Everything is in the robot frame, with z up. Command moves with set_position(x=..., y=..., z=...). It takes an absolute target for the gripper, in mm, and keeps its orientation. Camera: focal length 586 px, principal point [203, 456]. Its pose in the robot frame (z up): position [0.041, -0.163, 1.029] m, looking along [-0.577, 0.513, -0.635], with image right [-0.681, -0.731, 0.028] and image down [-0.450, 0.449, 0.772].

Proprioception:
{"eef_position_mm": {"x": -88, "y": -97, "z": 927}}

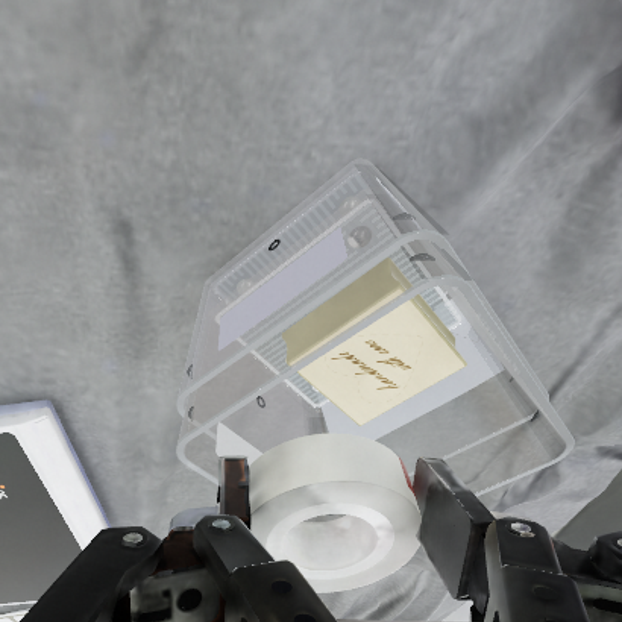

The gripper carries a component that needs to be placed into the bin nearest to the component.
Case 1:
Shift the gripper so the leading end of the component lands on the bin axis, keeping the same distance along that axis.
set_position(x=-101, y=-113, z=927)
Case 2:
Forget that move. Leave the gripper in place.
set_position(x=-88, y=-97, z=927)
